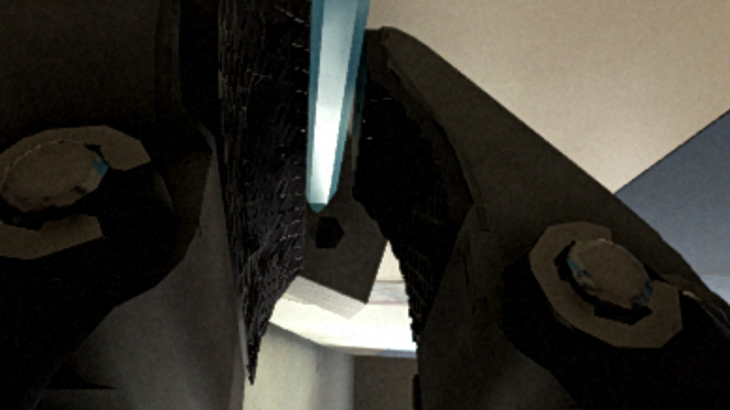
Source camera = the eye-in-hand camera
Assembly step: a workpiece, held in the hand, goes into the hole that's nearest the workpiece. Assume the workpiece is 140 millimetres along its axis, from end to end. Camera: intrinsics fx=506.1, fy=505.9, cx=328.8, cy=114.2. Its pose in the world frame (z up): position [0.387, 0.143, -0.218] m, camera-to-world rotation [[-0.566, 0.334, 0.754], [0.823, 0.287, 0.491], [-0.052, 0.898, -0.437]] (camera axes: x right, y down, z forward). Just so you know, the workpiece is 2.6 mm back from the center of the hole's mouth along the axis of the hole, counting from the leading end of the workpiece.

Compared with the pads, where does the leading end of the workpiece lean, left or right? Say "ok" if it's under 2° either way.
ok

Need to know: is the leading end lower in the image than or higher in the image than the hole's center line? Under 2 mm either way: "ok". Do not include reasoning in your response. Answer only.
higher

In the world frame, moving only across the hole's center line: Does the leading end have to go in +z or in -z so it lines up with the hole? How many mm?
4.6 mm +z

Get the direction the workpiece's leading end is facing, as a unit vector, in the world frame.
[0.85, 0.52, 0.11]

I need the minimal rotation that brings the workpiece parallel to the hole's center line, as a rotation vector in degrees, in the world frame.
[-3, 5, 1]

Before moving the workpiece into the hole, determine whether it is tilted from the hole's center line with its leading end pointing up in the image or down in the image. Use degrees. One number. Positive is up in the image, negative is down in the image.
-6

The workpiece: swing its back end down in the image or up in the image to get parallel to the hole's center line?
down

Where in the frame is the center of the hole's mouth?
(326, 232)

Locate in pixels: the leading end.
(316, 211)

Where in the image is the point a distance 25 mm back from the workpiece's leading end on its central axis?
(321, 167)

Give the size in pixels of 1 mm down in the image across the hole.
3.9

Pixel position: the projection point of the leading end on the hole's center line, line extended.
(327, 230)

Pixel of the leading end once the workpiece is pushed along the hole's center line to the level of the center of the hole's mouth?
(316, 214)

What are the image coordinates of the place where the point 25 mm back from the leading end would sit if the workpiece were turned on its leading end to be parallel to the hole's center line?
(319, 179)
